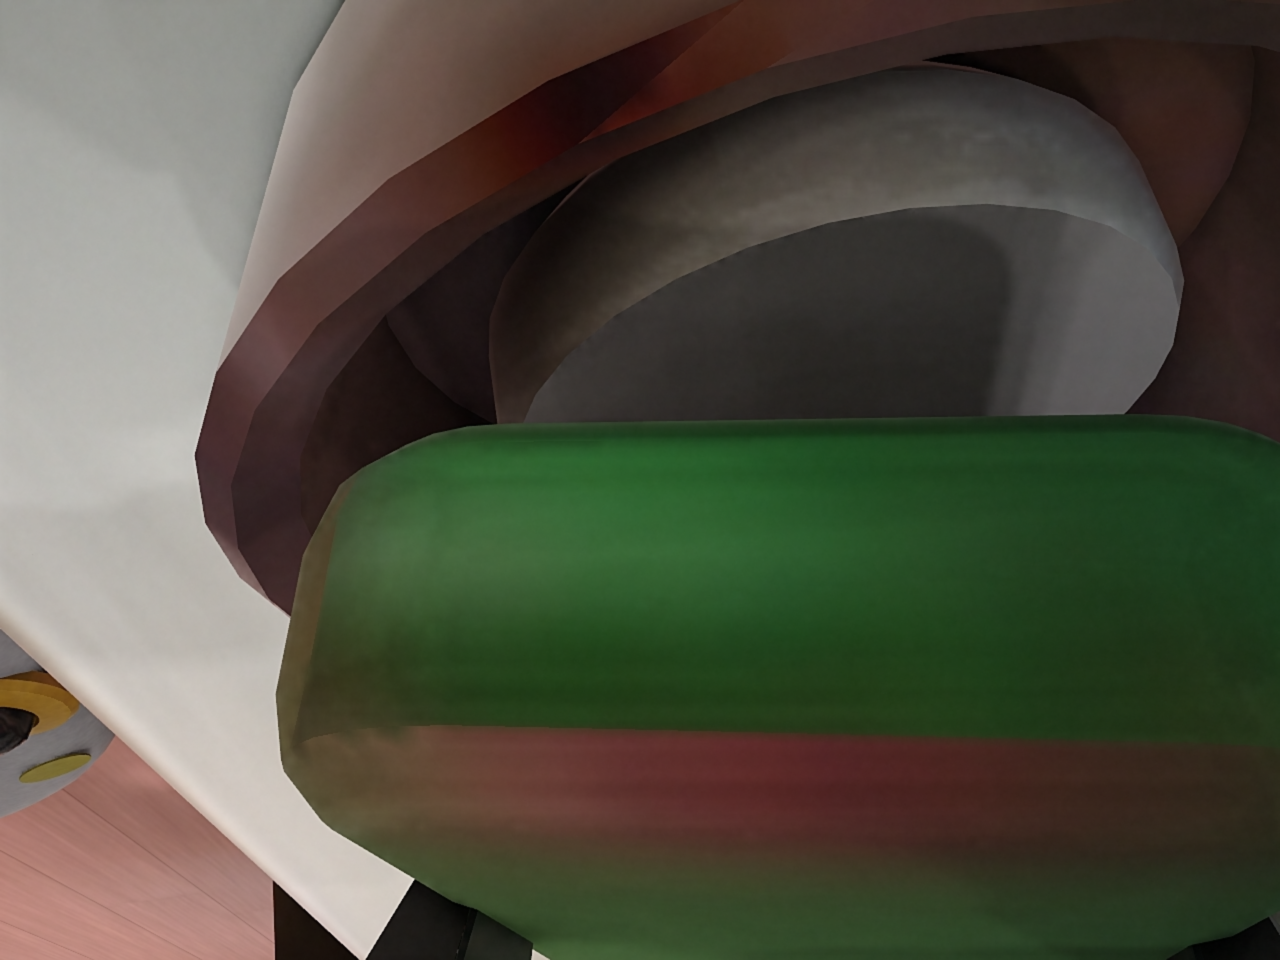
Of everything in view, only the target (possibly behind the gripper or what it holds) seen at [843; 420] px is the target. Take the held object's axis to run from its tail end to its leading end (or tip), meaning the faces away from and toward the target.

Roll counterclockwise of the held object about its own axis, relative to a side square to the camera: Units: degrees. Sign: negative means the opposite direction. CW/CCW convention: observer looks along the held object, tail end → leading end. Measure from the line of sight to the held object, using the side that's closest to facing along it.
1

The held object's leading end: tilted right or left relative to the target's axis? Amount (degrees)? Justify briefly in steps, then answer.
Leading end at (827, 697)
10 mm back along its center line: (827, 856)
If it were straight, that would be at (864, 854)
The difference has a component of 36.5 px left
At about 16.52 px/mm, that's 36.5 / 16.52 = 2.2 mm
Its tail end leans asin(2.2 / 10) = 13° that way, so its leading end points right
Answer: right, 13°
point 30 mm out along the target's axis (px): (959, 850)
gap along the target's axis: 19.0 mm
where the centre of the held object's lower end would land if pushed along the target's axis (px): (766, 441)
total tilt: 13°
